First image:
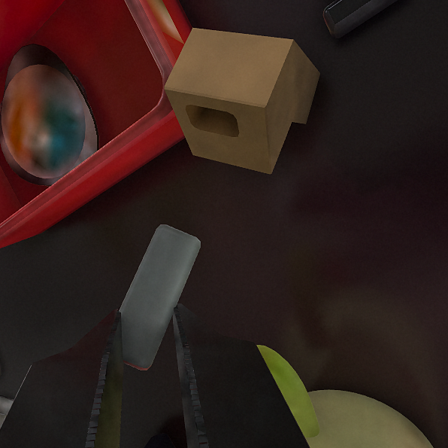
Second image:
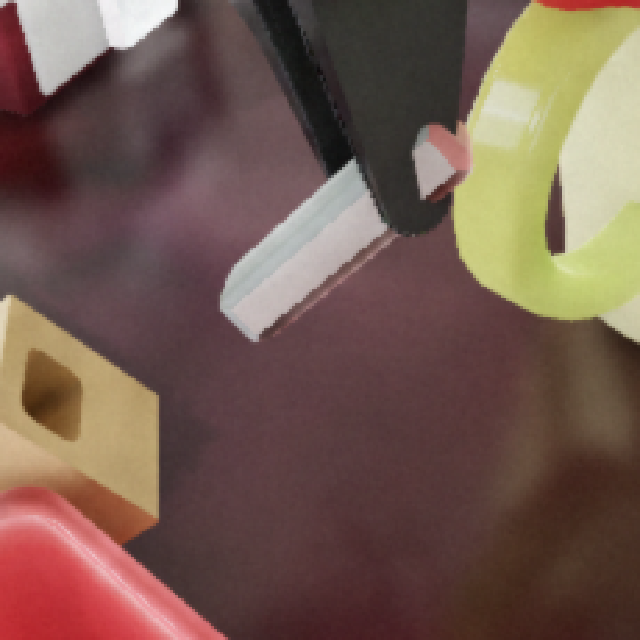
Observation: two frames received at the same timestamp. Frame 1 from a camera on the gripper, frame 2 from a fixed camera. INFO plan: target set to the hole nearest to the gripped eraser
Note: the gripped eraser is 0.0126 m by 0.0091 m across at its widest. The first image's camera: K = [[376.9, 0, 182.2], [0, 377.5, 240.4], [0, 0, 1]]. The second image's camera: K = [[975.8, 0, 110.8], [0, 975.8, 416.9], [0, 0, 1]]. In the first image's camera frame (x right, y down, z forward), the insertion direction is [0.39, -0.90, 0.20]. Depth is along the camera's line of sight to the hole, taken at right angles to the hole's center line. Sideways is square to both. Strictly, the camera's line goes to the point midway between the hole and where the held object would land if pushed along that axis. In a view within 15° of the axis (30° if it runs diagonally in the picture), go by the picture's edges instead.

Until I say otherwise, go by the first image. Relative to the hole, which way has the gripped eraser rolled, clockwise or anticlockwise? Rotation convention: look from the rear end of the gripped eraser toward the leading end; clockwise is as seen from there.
Clockwise
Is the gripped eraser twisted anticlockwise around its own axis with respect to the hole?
No
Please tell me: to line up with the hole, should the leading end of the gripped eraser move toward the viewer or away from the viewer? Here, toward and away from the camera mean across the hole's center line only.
Toward
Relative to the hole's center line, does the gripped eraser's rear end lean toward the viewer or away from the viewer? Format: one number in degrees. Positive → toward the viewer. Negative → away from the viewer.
4
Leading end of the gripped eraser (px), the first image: (180, 233)
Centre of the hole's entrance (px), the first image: (212, 121)
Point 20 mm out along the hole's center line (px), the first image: (183, 186)
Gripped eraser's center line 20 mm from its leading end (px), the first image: (150, 302)
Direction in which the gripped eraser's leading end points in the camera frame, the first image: [0.38, -0.88, 0.28]
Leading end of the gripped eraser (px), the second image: (241, 311)
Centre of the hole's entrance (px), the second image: (53, 394)
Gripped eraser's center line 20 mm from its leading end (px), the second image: (351, 216)
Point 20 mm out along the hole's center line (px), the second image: (146, 322)
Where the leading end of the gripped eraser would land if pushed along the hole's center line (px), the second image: (96, 417)
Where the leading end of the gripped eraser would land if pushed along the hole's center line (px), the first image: (221, 140)
